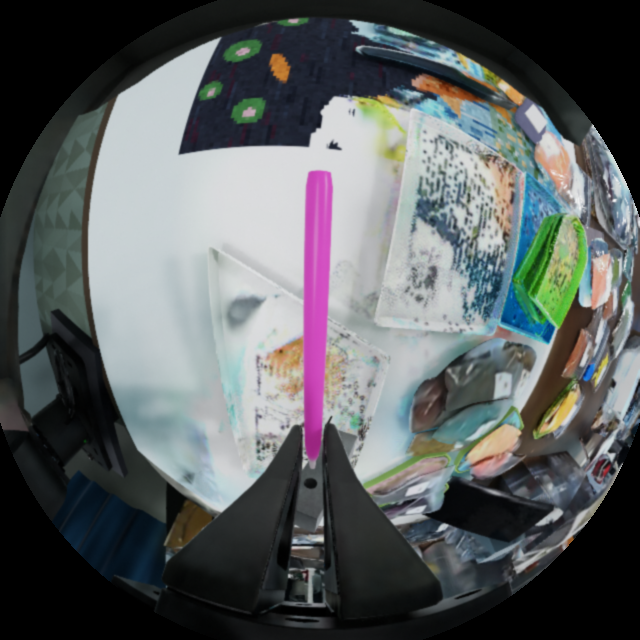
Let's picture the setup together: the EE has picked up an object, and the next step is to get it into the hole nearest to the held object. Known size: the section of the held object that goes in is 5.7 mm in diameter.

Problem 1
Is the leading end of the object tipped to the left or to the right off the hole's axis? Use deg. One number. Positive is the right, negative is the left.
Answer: +3
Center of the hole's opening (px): (310, 483)
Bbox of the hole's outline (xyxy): [303, 478, 317, 488]
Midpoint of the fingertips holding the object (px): (313, 432)

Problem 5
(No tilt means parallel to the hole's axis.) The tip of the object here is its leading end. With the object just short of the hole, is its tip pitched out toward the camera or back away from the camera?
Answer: Back away from the camera
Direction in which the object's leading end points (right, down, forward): [-0.03, 0.92, 0.39]
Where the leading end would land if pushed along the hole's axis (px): (311, 476)

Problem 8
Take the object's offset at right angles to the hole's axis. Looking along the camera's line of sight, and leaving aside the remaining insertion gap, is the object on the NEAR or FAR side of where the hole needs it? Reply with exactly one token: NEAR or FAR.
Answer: FAR

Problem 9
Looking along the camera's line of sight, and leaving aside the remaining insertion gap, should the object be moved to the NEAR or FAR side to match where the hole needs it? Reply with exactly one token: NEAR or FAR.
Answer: NEAR
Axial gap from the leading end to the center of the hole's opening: 9.7 mm
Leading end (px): (312, 466)
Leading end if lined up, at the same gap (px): (311, 473)
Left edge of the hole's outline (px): (303, 482)
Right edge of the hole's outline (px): (317, 484)
